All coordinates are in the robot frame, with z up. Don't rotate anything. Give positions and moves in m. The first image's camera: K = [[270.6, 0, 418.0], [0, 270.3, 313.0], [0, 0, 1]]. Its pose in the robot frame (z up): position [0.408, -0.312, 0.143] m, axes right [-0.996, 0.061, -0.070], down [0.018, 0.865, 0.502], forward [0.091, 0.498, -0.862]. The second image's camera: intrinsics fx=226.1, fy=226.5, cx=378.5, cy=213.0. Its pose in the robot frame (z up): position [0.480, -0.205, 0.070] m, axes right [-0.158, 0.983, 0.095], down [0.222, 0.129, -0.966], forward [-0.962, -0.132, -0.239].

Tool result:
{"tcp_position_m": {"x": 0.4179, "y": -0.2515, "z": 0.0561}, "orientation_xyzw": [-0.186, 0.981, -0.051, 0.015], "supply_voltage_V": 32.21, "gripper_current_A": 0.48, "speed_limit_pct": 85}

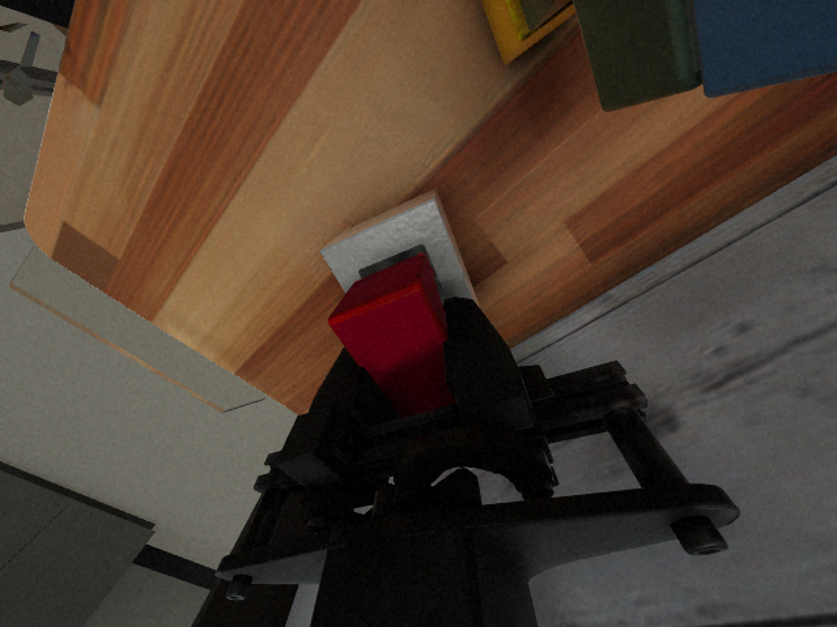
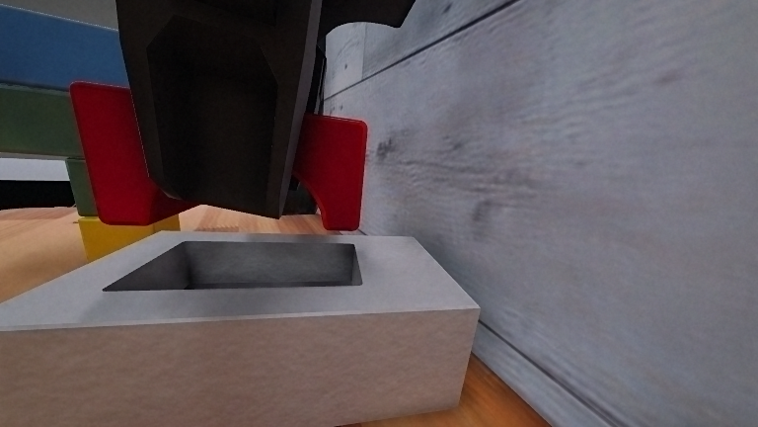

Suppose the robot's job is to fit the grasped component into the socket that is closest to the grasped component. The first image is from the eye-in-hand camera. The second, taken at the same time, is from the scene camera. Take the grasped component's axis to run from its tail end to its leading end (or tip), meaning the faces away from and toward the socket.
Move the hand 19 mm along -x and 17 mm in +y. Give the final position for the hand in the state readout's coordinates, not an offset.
{"x": 0.3989, "y": -0.2345, "z": 0.0561}
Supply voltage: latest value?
32.21 V
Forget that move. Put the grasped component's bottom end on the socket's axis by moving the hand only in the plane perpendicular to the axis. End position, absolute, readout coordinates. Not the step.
{"x": 0.4202, "y": -0.2492, "z": 0.0561}
